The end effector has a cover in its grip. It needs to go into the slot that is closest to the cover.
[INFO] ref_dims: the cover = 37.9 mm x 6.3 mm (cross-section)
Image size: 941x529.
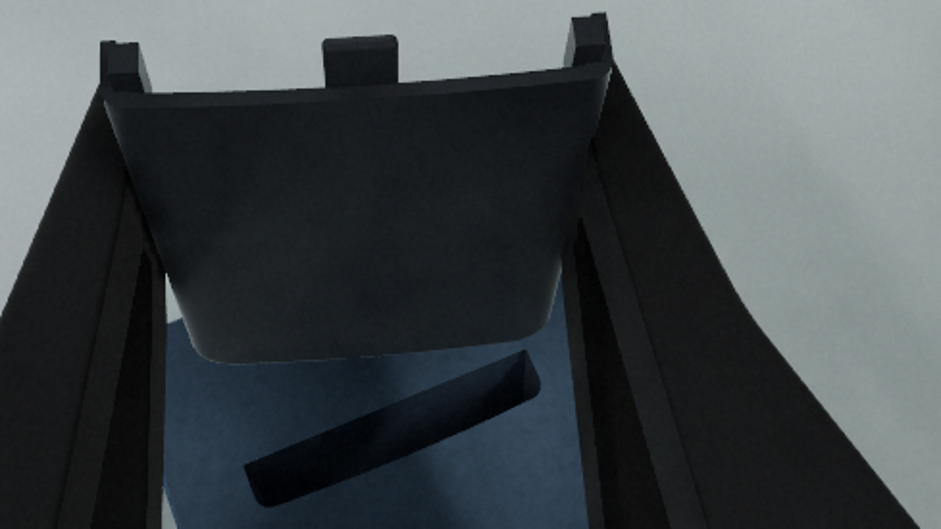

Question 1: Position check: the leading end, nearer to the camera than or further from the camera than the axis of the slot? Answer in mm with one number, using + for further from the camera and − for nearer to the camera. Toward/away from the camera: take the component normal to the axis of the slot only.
2.9
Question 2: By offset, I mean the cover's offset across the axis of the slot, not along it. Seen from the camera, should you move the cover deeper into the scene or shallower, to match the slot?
Shallower
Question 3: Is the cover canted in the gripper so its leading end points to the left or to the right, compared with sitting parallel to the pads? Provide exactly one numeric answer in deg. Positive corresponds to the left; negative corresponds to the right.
-0.6
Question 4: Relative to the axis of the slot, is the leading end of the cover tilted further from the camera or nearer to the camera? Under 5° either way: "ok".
ok
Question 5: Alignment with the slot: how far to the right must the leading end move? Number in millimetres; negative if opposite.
0.3
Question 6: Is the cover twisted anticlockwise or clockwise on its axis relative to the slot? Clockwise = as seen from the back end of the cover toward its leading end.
Clockwise
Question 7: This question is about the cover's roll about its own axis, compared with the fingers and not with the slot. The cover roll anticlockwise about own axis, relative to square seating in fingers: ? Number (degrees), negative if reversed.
1.4
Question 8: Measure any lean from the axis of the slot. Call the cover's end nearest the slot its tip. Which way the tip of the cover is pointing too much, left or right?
It points too much to the left.
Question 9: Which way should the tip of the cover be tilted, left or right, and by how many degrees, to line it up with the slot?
Right, 3.3 degrees
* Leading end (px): [373, 333]
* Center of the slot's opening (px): [397, 430]
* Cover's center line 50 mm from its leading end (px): [362, 111]
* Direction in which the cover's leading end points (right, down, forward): [-0.06, 0.44, 0.90]
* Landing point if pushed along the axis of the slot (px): [389, 409]
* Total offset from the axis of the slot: 2.9 mm
